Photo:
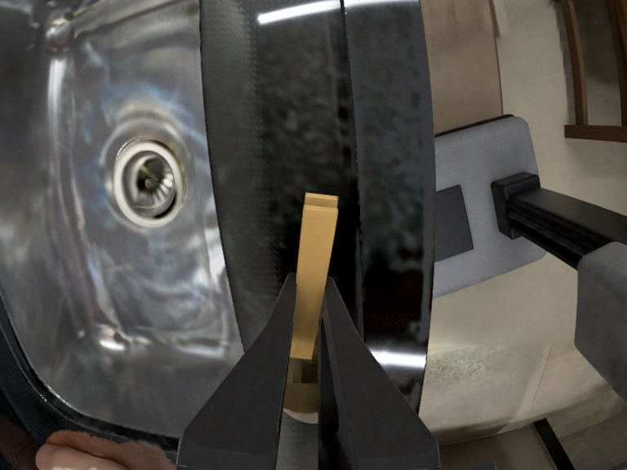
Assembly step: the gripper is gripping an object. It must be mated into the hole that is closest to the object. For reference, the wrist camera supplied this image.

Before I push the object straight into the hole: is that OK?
No. Swing the object's tail end 14° to the left and 9° nearer to the camera, pivoting on its leading end. Move the object 4 mm nearer to the camera. Then slide it straight in.
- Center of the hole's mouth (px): (309,364)
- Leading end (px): (301,345)
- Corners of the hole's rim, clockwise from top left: (294,345), (325,345), (324,383), (292,382)
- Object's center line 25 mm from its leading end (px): (306,312)
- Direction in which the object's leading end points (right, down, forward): [-0.10, 0.80, 0.59]
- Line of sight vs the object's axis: 34°
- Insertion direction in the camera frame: [0.09, 0.65, 0.76]
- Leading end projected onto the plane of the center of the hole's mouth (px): (305,357)
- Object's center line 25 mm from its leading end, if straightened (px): (293,323)
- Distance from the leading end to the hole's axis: 4 mm
